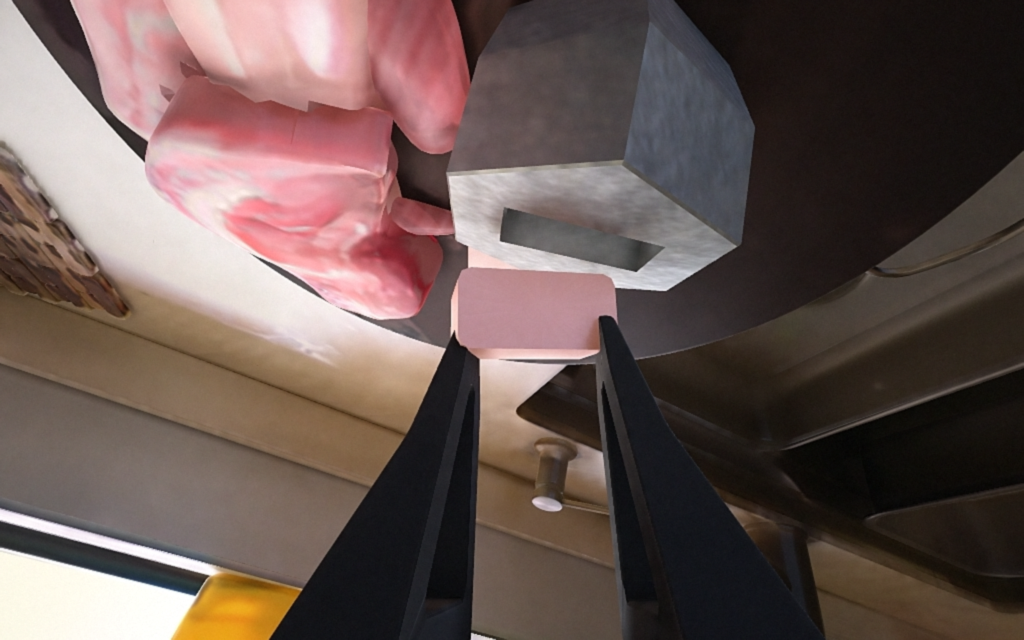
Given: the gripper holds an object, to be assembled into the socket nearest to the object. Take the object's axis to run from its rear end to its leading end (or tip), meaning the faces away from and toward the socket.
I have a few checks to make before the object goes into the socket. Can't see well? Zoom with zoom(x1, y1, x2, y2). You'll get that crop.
zoom(410, 50, 810, 450)
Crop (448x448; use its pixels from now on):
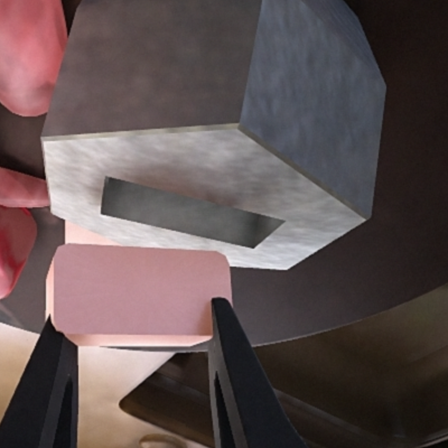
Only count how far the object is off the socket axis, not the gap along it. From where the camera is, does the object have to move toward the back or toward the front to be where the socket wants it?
front
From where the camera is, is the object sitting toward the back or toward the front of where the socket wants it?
back
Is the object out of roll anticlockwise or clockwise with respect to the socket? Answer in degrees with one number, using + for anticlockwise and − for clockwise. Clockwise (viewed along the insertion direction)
-8
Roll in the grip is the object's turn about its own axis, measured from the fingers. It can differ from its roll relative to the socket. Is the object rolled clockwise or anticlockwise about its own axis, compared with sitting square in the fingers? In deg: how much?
clockwise, 17°
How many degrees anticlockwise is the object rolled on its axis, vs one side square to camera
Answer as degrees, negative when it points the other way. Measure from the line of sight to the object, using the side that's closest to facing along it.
-15
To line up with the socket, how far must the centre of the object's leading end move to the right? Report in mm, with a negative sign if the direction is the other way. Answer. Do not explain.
+10
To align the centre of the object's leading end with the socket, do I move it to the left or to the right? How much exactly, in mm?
right, 10 mm
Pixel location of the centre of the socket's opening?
(185,216)
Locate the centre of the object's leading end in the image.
(132,260)
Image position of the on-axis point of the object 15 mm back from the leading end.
(134,323)
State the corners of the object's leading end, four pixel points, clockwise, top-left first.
(56,242), (227,250), (192,274), (48,269)
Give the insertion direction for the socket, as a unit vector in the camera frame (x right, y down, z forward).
[0.22, -0.95, 0.21]
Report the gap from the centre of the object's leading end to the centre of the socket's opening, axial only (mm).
12 mm
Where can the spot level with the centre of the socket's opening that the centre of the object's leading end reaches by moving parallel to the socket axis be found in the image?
(143,213)
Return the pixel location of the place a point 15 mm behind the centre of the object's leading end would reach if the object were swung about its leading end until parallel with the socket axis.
(119,322)
